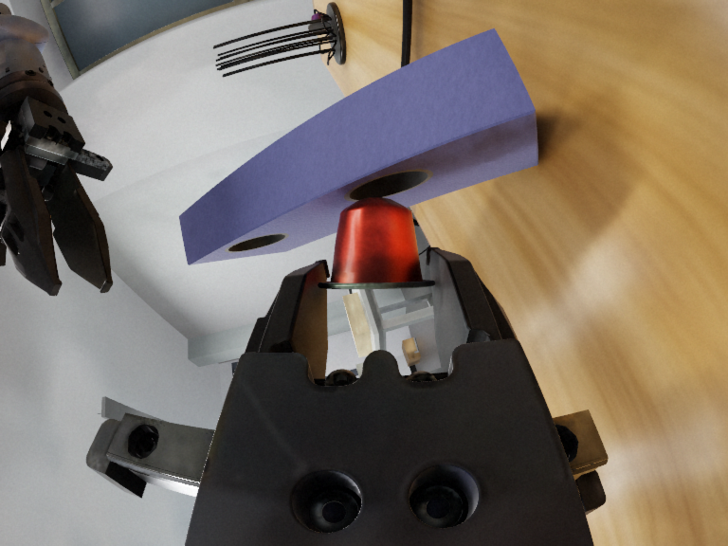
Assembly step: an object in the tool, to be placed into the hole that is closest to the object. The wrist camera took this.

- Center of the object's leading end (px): (375, 201)
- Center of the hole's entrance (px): (388, 186)
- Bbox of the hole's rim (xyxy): [349, 171, 428, 199]
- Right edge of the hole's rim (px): (428, 176)
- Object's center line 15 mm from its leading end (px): (376, 247)
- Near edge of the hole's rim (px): (387, 175)
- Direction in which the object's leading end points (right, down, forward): [-0.02, -1.00, 0.00]
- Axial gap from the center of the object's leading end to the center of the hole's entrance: 4.6 mm
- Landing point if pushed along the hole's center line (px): (371, 188)
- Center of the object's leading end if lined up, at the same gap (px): (392, 199)
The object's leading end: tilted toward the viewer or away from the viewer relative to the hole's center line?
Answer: Away
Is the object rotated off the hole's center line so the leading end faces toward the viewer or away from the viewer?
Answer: Away
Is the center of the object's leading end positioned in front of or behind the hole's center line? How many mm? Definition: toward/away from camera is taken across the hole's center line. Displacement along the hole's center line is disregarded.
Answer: 4.6 mm in front
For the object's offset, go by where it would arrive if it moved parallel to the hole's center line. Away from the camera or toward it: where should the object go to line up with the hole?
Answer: Away from it
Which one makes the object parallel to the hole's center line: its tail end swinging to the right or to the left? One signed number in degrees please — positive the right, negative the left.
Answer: 14
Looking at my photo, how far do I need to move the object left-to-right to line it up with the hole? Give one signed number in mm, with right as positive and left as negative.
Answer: +5.8 mm
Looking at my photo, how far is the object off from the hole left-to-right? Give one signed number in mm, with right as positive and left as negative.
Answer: -5.8 mm
